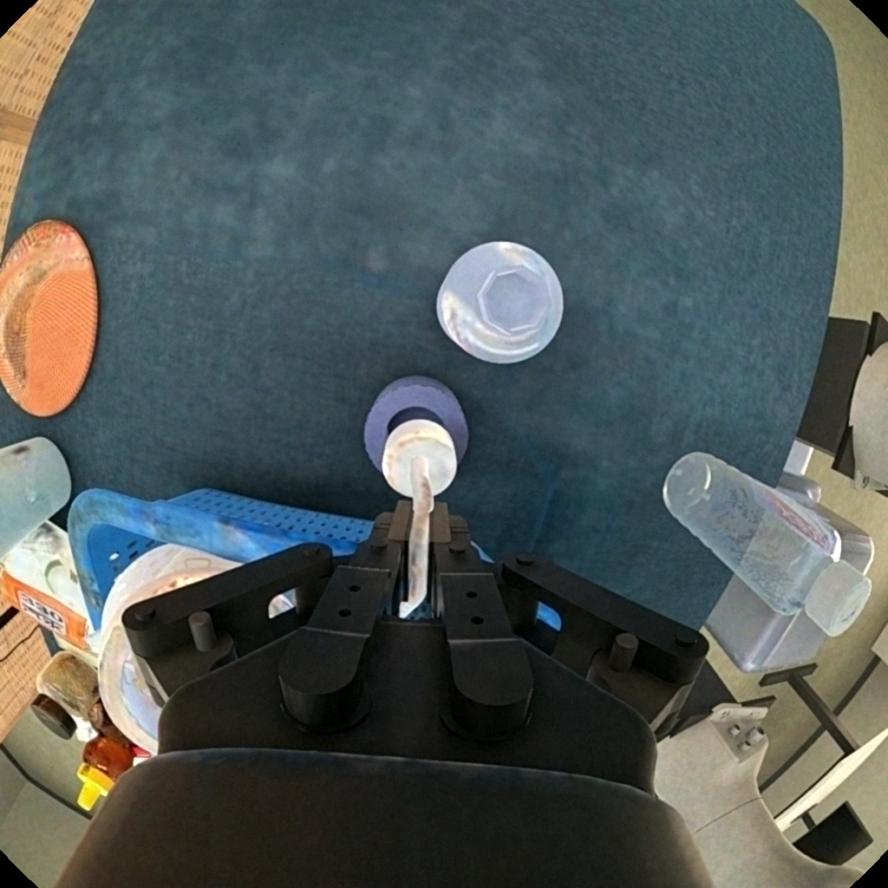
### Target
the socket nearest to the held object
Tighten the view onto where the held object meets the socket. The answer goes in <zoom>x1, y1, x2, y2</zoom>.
<zoom>270, 290, 520, 540</zoom>
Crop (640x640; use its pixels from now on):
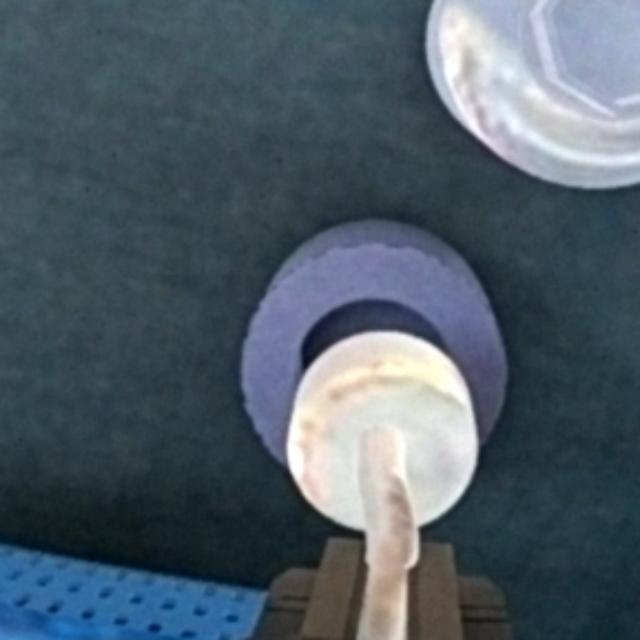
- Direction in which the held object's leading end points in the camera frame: [-0.05, -0.41, 0.91]
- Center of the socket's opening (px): (373, 376)
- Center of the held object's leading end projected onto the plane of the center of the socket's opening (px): (384, 362)
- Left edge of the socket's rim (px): (293, 373)
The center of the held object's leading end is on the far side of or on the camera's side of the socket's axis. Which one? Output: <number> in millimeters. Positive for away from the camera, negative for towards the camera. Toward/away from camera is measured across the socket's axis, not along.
-3.0
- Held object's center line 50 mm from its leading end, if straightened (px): (381, 527)
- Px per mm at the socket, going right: 4.9
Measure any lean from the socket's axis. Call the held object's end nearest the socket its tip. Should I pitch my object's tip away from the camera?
Yes.
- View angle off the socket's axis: 16°
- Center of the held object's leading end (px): (383, 410)
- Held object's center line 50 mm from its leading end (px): (381, 568)
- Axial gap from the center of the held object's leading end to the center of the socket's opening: 31.7 mm
